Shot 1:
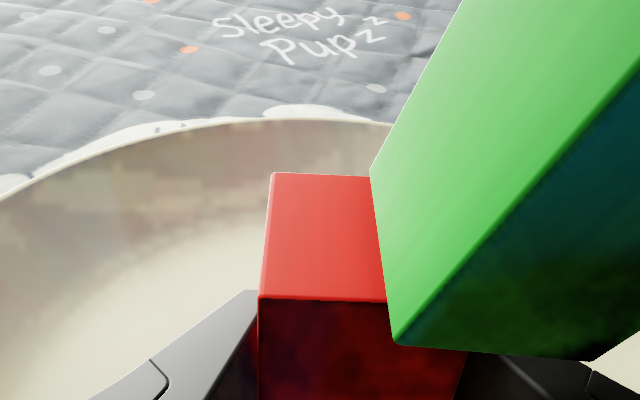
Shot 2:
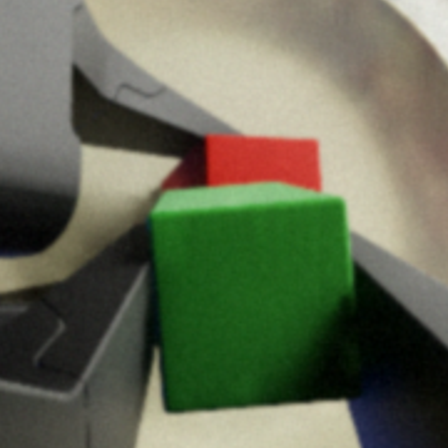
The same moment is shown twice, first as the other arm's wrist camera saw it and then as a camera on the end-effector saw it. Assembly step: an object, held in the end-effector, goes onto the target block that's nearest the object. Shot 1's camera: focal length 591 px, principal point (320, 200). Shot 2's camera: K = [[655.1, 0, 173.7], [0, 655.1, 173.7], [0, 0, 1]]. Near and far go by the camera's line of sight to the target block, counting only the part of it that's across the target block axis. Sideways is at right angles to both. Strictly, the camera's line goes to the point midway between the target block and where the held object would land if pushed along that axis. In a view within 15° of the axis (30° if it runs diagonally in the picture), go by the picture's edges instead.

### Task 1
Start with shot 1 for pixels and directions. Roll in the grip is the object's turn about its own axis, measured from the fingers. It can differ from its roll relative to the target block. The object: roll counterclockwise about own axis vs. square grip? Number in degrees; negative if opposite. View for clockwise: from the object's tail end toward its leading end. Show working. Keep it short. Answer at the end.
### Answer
Across its leading end, its midline runs from (377, 248) to (559, 273)
Square in the fingers, that would run from (376, 238) to (562, 282)
So it's rolled about 6° counterclockwise
=> +6
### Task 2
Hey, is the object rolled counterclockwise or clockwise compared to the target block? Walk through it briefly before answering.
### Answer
Across its leading end, its midline runs from (377, 248) to (559, 273)
Matched to the target block, that would run from (376, 240) to (561, 280)
So it's rolled about 5° counterclockwise
=> Counterclockwise
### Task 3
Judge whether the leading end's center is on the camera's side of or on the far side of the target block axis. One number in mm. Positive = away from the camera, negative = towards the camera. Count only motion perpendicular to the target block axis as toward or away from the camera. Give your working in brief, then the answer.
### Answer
Shot 1: leading end at (472, 261), target block at (364, 228)
Shot 2: leading end at (225, 244), target block at (266, 195)
Let g be the gap along the axis, d the offset away from shot 1's camera, and s the offset to the right in shot 1
s ≈ 16.4 mm
In shot 1 it looks -2.2 mm out along the axis: 0.77 g + 0.63 d - 0.07 s = -2.2
In shot 2 it looks 5.6 mm across the axis (down is positive): 0.69 d + 0.73 s = 5.6
Solving: g = 6.2 mm, d = -9.2 mm
=> -9.2
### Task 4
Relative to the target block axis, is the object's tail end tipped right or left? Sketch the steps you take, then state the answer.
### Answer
Leading end at (472, 261)
30 mm back along its center line: (617, 101)
If it were straight, that would be at (535, 56)
The difference has a component of 85.5 px right
At about 10.16 px/mm, that's 85.5 / 10.16 = 8.4 mm
Its tail end leans asin(8.4 / 30) = 16° that way, so its leading end points left
=> Right
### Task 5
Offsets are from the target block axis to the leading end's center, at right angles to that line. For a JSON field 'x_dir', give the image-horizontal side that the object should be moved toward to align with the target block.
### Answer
left
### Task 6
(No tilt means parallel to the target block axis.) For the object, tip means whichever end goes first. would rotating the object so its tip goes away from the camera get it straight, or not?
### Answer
no
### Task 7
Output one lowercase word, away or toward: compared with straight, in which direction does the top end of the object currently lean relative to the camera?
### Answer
toward
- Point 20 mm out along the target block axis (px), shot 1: (380, 119)
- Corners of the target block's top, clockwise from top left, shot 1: (270, 167), (446, 176), (486, 308), (255, 298)
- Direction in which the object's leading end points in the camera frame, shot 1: [-0.30, 0.61, 0.73]
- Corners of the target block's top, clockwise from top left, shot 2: (204, 132), (320, 137), (328, 258), (207, 258)
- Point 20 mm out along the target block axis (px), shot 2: (295, 179)
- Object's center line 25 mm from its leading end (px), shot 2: (232, 260)
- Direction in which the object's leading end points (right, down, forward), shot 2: [0.02, -0.02, 1.00]
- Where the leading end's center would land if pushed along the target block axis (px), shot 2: (218, 247)
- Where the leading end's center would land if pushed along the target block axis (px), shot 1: (463, 292)
